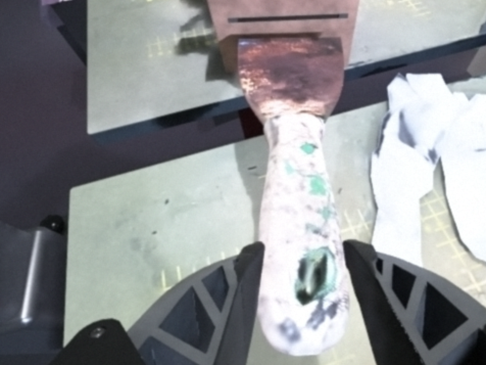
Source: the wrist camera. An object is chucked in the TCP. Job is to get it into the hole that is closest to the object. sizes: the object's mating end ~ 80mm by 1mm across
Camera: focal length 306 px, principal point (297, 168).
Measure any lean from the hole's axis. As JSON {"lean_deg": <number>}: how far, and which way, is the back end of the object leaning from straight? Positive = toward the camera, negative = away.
{"lean_deg": 12}
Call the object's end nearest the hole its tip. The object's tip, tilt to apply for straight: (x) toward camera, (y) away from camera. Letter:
x
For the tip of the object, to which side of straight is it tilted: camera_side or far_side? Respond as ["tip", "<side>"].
["tip", "far_side"]
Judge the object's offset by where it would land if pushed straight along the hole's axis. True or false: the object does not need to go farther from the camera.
True
